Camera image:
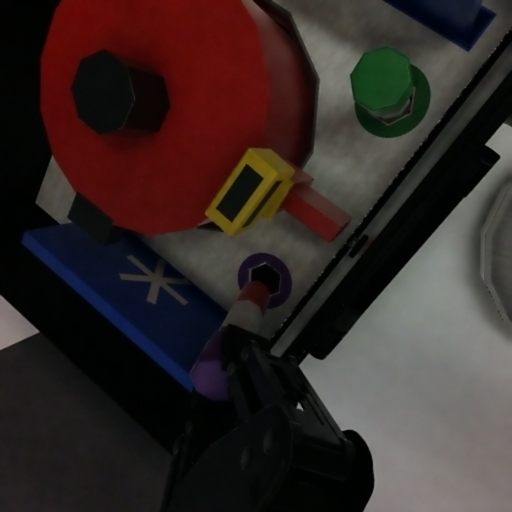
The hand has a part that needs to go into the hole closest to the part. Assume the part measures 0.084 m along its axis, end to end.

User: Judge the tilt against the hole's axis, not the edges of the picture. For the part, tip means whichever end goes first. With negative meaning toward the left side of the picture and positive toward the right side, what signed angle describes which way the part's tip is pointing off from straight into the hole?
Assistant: -10°
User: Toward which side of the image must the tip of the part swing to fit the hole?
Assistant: Right
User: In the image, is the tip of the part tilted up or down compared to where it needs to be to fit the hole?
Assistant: up
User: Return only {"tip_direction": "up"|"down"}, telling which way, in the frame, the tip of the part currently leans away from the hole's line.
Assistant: {"tip_direction": "up"}
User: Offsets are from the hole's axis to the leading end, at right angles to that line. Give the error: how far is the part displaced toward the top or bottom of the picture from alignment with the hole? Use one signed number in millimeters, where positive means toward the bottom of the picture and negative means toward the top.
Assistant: +3.1 mm
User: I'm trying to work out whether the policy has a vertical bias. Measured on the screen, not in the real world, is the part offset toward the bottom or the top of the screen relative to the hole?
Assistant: Bottom
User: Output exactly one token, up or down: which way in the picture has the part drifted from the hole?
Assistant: down
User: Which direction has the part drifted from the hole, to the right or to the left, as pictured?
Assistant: It has drifted to the left.
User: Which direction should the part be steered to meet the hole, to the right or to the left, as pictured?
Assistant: It should be steered to the right.
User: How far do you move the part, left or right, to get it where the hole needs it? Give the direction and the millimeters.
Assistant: 2.1 mm right
